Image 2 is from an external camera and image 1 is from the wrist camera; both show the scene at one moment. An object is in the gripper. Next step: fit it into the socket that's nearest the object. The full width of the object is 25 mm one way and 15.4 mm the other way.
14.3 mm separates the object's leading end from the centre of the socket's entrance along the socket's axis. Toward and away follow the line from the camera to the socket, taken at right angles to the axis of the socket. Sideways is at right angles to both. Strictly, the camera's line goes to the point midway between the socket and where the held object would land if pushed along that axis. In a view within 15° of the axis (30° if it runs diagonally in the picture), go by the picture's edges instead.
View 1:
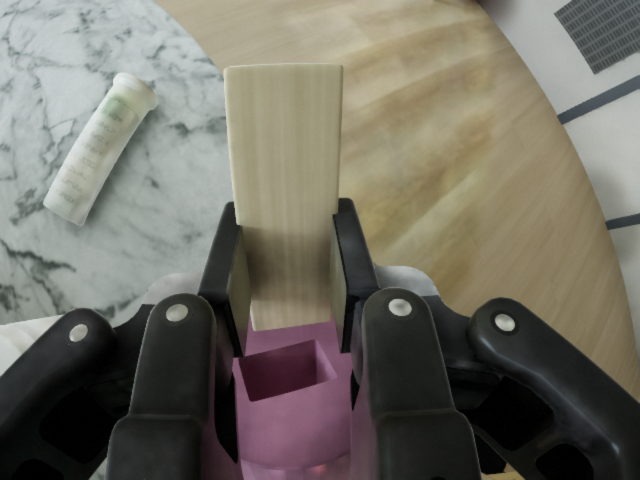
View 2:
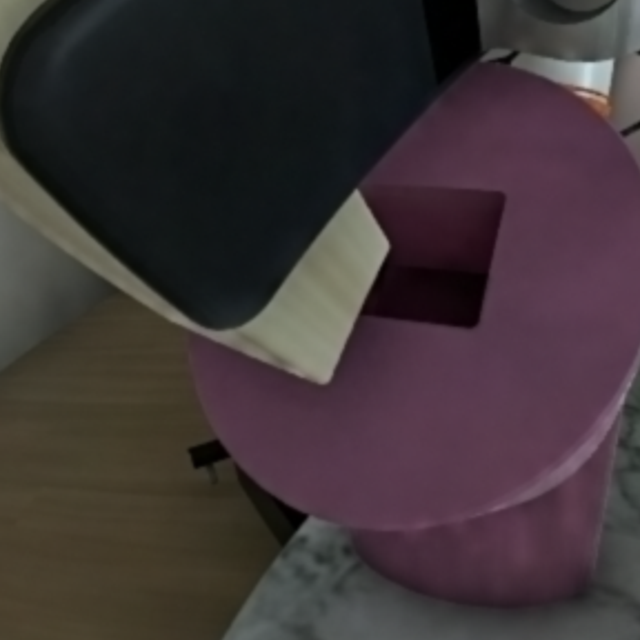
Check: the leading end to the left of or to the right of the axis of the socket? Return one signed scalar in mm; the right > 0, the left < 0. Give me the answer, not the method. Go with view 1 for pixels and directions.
2.8
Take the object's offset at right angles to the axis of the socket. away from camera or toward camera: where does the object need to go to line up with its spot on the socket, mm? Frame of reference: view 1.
toward camera, 12.6 mm
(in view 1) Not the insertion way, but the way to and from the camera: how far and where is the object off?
12.6 mm too far from the camera
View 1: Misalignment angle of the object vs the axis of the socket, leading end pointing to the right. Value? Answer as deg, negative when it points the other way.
0
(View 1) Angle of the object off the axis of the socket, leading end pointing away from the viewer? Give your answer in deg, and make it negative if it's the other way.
4
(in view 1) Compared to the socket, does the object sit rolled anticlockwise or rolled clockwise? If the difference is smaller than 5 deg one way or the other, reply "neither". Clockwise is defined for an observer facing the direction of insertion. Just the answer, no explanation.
Clockwise
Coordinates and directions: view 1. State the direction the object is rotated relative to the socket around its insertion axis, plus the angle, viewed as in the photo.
clockwise, 9°
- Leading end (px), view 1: (289, 310)
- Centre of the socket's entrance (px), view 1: (285, 368)
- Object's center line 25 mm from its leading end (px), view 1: (286, 246)
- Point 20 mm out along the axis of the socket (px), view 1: (281, 324)
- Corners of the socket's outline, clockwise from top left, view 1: (237, 358), (316, 338), (338, 377), (250, 402)
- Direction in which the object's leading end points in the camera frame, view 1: [-0.02, 0.85, 0.53]
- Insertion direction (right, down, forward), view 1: [-0.01, 0.88, 0.47]
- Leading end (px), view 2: (268, 284)
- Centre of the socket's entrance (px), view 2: (388, 247)
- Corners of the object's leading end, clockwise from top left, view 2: (228, 205), (394, 245), (330, 389), (168, 320)
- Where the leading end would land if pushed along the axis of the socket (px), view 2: (327, 325)
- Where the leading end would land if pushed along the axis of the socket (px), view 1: (291, 340)
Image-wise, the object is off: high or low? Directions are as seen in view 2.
Low
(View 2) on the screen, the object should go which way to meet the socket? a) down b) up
b
